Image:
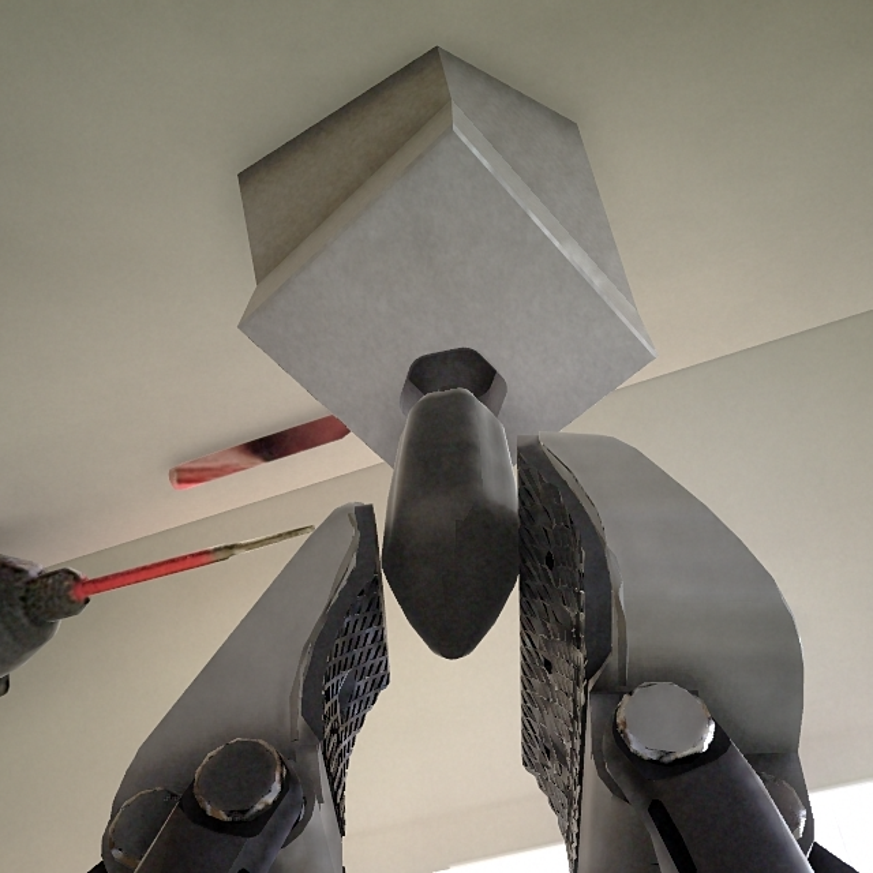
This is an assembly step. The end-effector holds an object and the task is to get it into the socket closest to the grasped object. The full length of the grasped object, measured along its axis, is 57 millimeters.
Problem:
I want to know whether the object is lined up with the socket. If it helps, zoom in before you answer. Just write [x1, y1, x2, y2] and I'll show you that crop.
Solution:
[190, 130, 690, 630]
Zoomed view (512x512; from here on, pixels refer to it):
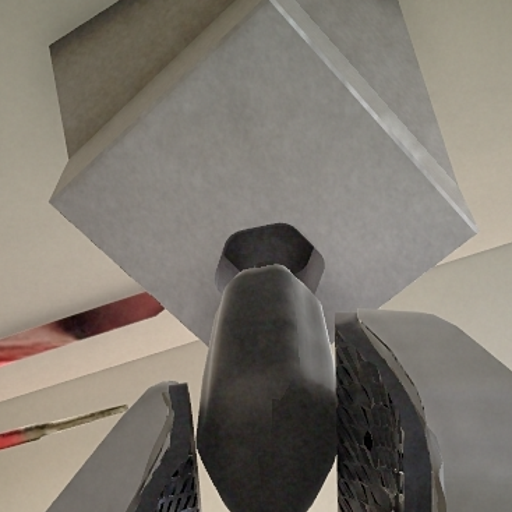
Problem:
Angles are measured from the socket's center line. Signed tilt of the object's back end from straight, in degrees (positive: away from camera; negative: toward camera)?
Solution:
+5°
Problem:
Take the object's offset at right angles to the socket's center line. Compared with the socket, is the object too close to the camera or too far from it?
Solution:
Too close
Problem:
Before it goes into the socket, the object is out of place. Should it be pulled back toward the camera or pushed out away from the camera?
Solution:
Pushed out
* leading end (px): (267, 274)
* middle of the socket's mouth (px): (269, 272)
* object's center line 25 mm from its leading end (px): (268, 366)
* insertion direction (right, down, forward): [0.00, -0.49, 0.87]
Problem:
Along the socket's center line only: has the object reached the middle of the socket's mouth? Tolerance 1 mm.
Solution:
no
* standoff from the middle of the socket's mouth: 0.0066 m
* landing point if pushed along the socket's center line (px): (267, 257)
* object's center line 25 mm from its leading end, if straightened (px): (269, 353)
